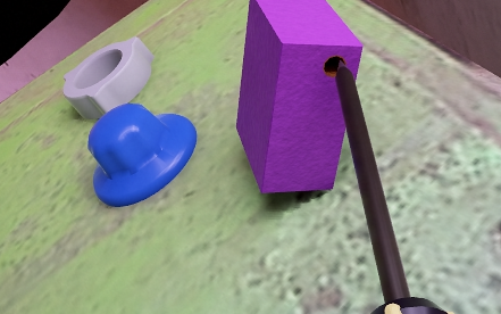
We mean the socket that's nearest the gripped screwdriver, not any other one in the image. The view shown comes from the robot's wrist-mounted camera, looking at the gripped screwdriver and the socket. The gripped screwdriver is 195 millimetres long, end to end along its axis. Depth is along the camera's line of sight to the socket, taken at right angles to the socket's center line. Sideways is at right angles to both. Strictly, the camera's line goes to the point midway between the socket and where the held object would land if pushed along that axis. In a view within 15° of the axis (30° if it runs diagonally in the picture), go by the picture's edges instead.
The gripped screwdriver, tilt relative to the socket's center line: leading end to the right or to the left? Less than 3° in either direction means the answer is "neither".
Right
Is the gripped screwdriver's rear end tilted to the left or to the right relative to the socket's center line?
Left
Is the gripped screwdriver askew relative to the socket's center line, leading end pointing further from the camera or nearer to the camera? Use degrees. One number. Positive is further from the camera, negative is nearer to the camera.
-1
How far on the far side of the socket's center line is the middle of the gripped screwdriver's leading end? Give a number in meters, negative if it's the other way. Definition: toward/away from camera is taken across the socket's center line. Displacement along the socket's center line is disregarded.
-0.003
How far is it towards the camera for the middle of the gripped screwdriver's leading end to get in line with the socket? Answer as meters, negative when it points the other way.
-0.003
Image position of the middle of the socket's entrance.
[334, 66]
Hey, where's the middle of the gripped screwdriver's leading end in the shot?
[339, 59]
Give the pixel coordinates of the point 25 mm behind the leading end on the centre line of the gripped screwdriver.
[351, 107]
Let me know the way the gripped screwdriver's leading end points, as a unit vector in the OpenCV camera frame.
[-0.15, -0.69, 0.71]
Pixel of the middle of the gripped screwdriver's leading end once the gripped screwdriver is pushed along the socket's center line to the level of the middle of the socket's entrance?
[336, 54]
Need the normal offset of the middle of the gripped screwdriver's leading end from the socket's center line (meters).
0.004 m
